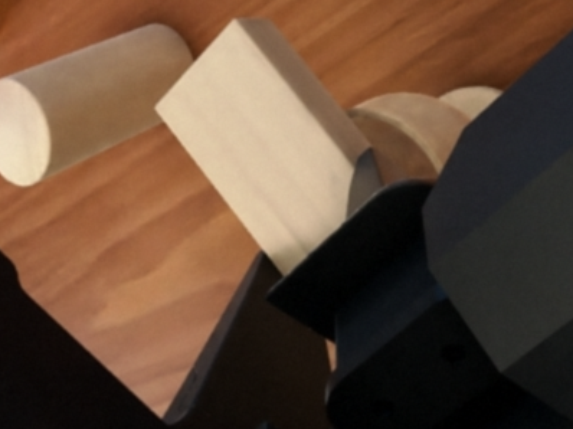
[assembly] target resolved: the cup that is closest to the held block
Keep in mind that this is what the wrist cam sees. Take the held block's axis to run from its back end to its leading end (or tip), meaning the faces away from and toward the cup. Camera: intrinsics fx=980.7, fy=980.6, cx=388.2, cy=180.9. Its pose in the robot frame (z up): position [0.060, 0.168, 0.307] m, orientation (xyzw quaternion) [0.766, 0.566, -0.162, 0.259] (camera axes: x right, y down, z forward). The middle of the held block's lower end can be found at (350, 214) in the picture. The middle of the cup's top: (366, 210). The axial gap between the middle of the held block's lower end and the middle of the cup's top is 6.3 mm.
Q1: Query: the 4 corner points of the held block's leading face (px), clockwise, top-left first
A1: (269, 16), (529, 339), (431, 412), (191, 102)
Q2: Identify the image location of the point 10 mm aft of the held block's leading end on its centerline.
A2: (329, 222)
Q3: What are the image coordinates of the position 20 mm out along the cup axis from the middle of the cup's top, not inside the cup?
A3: (313, 233)
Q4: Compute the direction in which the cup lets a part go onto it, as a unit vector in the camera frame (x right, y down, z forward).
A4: [0.54, -0.21, 0.81]
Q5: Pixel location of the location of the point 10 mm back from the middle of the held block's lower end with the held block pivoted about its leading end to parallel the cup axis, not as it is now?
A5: (323, 225)
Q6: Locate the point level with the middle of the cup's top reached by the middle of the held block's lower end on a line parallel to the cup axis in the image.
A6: (366, 207)
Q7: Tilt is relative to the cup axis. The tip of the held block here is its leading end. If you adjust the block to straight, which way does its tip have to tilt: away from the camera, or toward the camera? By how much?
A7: Toward the camera, 10 degrees
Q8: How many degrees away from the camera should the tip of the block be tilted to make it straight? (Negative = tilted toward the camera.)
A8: -10°
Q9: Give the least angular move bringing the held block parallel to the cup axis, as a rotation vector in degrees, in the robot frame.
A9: [10, 1, 0]
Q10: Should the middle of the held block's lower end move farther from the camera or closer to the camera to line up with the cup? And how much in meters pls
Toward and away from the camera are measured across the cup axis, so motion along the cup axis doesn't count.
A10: 0.0003 m farther
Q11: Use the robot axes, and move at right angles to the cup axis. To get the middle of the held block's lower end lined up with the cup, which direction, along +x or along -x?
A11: +x
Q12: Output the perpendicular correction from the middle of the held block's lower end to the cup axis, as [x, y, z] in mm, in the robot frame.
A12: [0.7, -0.2, 0.0]
